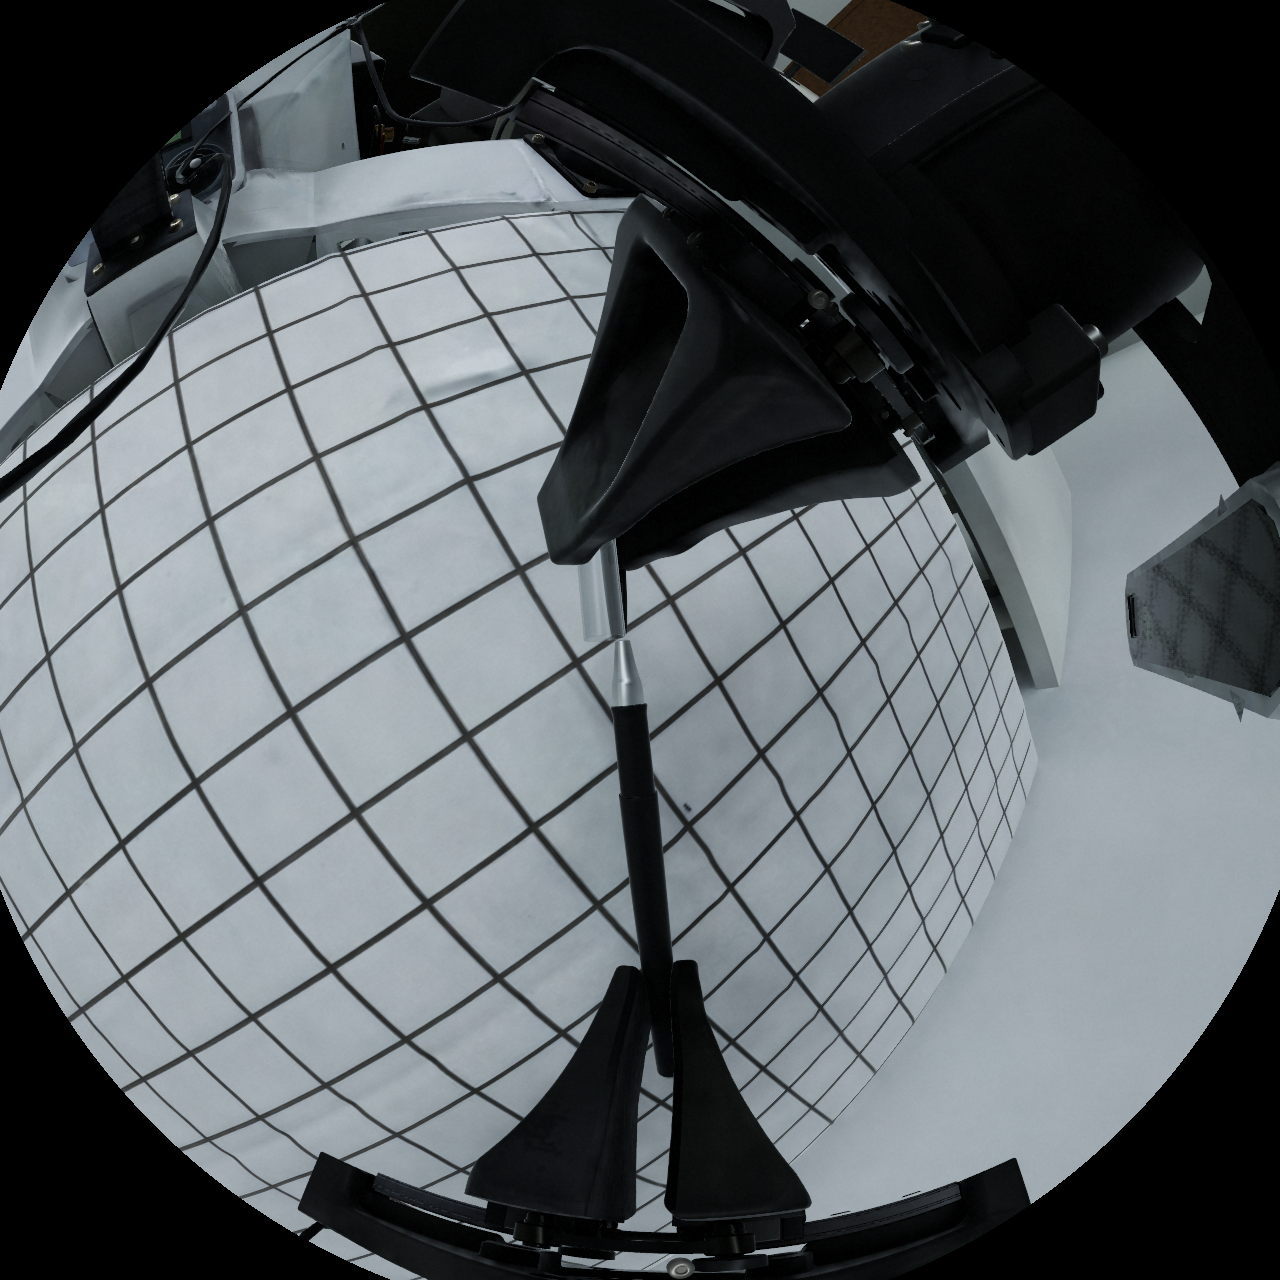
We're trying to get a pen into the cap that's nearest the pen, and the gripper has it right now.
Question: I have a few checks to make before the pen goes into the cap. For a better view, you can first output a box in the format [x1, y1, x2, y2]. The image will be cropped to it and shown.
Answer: [510, 590, 690, 770]
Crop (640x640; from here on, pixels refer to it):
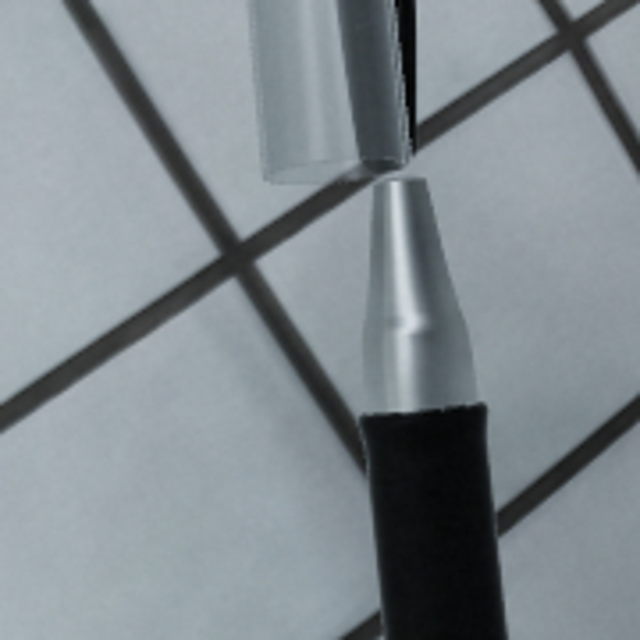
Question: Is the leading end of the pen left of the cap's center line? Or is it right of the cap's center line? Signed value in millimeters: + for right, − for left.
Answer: 4
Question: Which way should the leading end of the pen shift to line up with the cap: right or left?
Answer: Left
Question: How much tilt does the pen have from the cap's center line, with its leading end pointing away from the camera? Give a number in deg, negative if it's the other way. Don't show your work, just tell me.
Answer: -4.4
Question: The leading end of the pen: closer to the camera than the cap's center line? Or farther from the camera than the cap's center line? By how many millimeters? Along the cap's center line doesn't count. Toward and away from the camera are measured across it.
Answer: 2 mm farther
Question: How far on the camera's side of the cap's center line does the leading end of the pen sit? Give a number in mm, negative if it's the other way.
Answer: -2
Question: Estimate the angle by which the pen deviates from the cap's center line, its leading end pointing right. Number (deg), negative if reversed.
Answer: 0.3
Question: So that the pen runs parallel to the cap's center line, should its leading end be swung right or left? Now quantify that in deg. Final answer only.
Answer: 0.3° left
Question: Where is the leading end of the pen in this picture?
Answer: (399, 177)
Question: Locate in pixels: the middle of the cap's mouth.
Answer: (336, 172)
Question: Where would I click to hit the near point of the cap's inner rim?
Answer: (334, 161)
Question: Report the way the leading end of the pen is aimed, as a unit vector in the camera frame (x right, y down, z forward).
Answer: [-0.10, -0.99, 0.06]
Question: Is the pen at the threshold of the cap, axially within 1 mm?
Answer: Yes
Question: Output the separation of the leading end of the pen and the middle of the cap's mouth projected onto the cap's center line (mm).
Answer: 0
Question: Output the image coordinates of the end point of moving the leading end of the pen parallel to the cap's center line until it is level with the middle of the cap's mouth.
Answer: (398, 171)
